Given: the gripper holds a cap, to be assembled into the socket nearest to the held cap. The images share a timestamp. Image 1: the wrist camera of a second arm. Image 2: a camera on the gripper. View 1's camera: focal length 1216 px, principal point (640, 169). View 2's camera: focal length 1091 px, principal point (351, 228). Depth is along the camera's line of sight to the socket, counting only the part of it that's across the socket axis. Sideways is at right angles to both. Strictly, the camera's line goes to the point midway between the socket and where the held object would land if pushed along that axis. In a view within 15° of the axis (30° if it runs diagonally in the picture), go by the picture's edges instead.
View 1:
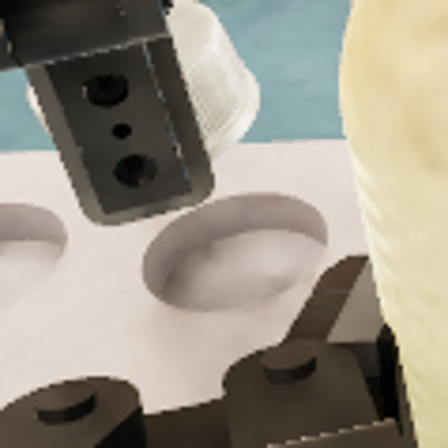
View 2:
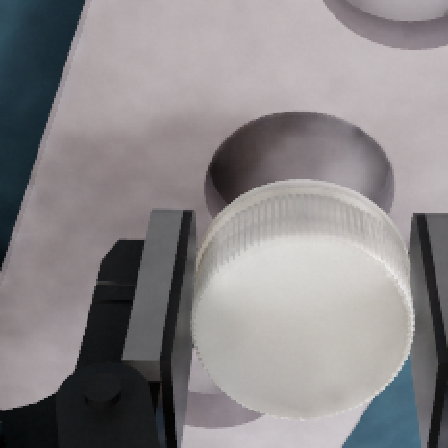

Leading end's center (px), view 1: (166, 128)
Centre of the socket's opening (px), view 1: (236, 248)
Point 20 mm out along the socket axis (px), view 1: (213, 171)
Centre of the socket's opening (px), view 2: (300, 191)
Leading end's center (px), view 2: (302, 276)
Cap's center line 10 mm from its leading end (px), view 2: (303, 306)
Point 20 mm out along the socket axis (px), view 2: (300, 257)
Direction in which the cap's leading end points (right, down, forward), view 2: [-0.05, -0.46, 0.89]
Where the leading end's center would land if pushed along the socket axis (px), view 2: (301, 168)
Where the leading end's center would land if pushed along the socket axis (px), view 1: (207, 255)
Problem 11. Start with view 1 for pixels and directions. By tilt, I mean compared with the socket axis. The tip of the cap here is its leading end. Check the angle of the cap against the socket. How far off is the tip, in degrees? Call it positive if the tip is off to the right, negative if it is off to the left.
+11°
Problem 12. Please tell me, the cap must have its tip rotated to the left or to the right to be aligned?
To the left.
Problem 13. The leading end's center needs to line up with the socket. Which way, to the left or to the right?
Right
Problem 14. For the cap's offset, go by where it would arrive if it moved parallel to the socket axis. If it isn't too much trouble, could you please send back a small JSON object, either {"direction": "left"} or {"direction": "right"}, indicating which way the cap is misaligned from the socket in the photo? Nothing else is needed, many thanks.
{"direction": "left"}
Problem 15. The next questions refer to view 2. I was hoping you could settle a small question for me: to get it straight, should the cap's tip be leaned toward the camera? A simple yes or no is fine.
Yes
